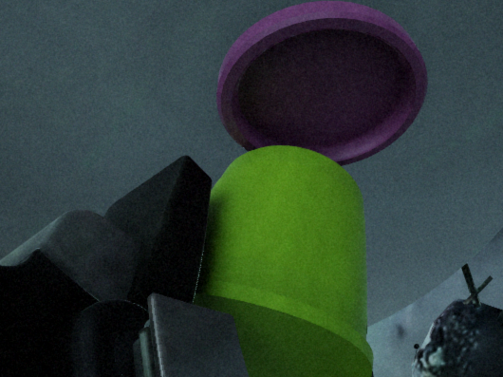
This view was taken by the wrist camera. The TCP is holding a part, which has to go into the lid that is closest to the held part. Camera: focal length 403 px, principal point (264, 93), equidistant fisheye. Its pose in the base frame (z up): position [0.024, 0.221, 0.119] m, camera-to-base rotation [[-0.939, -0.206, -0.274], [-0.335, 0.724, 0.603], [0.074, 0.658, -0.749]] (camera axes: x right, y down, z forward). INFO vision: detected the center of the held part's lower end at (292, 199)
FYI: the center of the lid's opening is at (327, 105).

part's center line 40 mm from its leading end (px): (260, 335)
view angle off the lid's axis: 45 degrees
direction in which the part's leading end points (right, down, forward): [0.20, -0.47, 0.86]
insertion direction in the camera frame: [-0.07, -0.66, 0.75]
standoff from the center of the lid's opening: 8 mm
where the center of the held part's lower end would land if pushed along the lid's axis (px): (289, 175)
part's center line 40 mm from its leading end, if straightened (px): (313, 351)

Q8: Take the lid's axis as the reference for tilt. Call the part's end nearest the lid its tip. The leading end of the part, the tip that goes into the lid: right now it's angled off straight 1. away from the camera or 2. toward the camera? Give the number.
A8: 1

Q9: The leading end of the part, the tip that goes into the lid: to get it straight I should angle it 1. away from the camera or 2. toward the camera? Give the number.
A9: 2

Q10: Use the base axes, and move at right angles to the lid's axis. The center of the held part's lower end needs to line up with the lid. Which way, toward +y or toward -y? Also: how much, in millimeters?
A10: -y, 27 mm

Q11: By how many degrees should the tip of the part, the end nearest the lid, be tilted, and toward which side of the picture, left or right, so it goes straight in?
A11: 13° to the left

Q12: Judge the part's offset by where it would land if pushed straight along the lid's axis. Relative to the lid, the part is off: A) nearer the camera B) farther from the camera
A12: B

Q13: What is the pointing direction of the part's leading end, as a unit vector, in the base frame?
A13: [-0.33, 0.11, -0.94]

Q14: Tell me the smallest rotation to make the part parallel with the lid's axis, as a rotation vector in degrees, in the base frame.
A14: [-6, -19, 0]

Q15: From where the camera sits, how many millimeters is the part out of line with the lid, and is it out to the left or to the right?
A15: 13 mm, to the left

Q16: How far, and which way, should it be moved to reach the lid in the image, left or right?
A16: 13 mm right
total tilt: 20 degrees
